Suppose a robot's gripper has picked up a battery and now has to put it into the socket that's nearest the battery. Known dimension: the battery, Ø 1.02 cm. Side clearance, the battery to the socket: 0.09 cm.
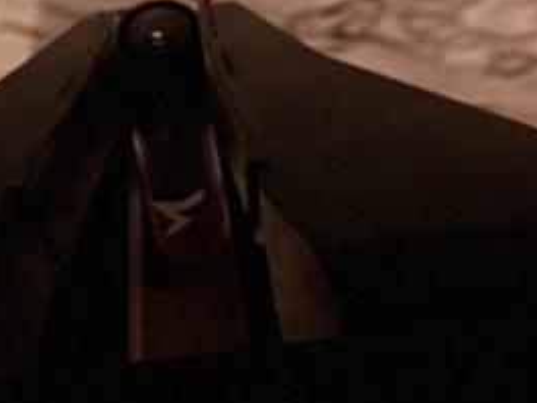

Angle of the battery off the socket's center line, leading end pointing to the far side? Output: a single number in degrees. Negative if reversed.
+1
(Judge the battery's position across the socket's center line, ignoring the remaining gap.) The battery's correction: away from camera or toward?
Toward the camera.
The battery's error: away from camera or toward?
Away from the camera.
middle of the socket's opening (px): (169, 250)
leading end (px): (192, 234)
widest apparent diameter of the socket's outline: 87 px
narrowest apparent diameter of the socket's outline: 75 px
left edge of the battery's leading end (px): (157, 242)
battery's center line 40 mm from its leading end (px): (162, 49)
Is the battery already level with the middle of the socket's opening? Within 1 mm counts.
yes
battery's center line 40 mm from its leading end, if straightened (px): (155, 47)
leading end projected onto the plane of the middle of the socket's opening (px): (192, 234)
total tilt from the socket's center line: 1 deg
